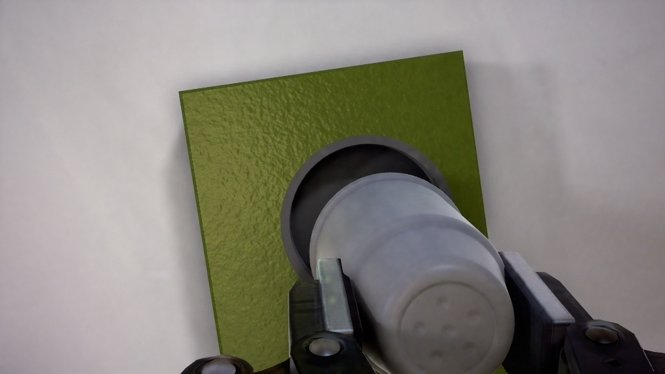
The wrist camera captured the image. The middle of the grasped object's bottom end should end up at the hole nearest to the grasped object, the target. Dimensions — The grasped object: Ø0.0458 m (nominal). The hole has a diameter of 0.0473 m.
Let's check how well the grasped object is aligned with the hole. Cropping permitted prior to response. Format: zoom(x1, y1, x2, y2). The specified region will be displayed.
zoom(250, 44, 580, 374)
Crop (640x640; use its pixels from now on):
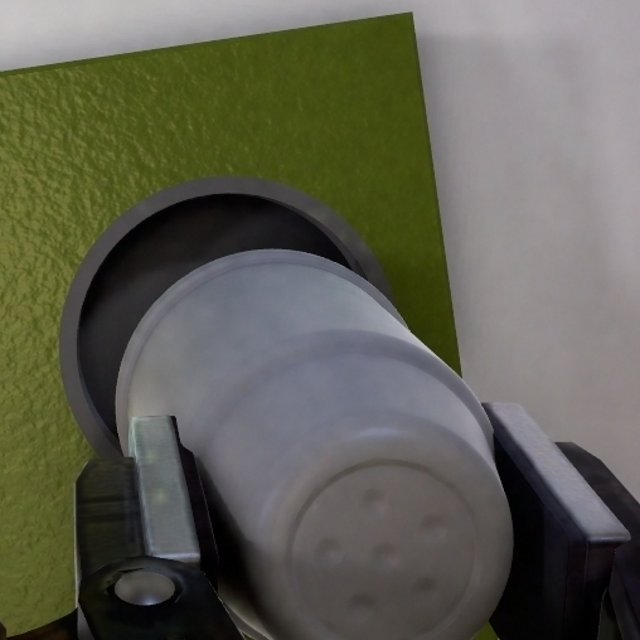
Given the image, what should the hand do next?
Tilt the grasped object's rear end 3.0° to the left and 4.6° toward the top of the picture, pivoting on its leading end. Shift the grasped object 5.1 mm to the left and 7.3 mm toward the top of the picture. Then guide it straight in.
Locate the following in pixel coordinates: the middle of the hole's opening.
(230, 346)
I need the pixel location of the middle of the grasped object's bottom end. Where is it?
(268, 400)
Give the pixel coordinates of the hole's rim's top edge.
(230, 193)
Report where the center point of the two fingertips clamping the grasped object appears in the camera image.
(315, 477)
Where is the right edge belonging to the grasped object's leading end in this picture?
(418, 397)
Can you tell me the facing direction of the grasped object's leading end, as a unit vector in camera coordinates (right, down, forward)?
[-0.08, -0.13, 0.99]
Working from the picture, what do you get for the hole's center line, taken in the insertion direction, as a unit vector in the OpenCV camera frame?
[-0.03, -0.05, 1.00]
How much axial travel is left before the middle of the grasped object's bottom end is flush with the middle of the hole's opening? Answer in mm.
Unclear when looking along the axis: roughly 0 to 19 mm. A look from the side would settle it.
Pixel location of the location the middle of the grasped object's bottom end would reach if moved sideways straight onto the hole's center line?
(234, 352)
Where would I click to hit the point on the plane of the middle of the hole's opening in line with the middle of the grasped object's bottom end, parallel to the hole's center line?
(262, 393)
